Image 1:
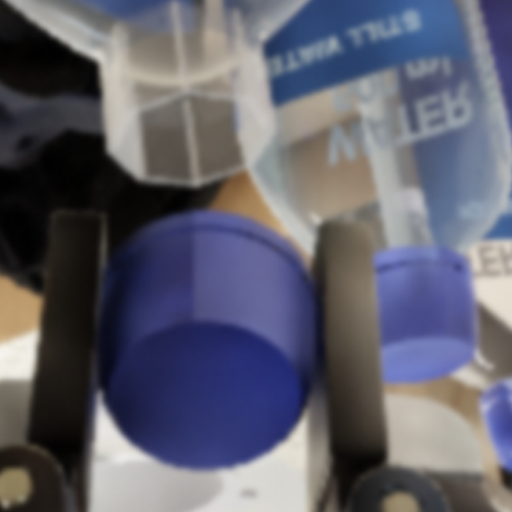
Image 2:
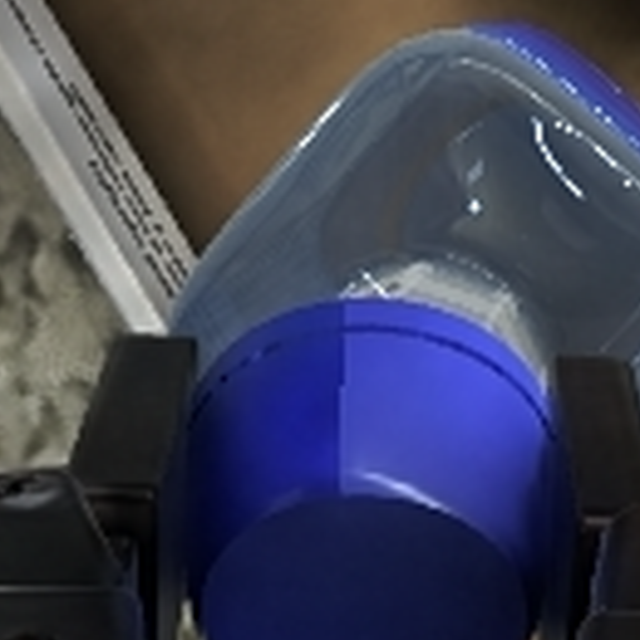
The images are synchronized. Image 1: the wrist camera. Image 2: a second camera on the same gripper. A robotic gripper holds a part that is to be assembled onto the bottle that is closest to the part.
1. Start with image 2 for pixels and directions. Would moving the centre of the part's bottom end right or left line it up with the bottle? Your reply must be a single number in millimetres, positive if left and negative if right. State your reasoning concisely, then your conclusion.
Leading end at [371, 441], bottle at [405, 414]
Gap along the axis ≈ 26.1 mm
Pushed straight on, it lands at [412, 387]
Its miss has a component of 7.1 px right
Scale that way ≈ 10.21 px/mm
Offset = 7.1 / 10.21 = 0.7 mm
=> +0.7
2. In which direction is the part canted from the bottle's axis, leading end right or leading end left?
Left
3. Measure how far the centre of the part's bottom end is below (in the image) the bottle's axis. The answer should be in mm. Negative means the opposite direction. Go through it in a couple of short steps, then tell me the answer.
Leading end at [371, 441], bottle at [405, 414]
Gap along the axis ≈ 26.1 mm
Pushed straight on, it lands at [412, 387]
Its miss has a component of 27.6 px toward the top of the picture
Scale that way ≈ 10.05 px/mm
Offset = 27.6 / 10.05 = 2.7 mm
=> -2.7
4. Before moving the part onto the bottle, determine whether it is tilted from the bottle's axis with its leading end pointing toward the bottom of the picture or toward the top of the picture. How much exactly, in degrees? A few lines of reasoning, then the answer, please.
Leading end at [371, 441]
20 mm back along its center line: [364, 604]
If it were straight, that would be at [330, 495]
The difference has a component of 115.9 px toward the bottom of the picture
At about 12.62 px/mm, that's 115.9 / 12.62 = 9.2 mm
Its back end leans asin(9.2 / 20) = 27° that way, so its leading end points toward the top of the picture
=> 27 deg up
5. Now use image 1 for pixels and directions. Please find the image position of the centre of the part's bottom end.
[206, 301]
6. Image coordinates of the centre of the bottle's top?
[191, 141]
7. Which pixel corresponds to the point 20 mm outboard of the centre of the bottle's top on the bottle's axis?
[206, 254]
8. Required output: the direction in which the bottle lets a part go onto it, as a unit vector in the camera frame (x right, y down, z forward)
[-0.11, -0.87, 0.49]
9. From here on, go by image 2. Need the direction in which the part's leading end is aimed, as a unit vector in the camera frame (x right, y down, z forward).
[0.02, -0.59, 0.81]
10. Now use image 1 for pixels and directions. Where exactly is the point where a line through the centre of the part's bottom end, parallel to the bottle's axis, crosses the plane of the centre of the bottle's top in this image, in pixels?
[187, 151]
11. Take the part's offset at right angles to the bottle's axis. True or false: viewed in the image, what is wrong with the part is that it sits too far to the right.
False
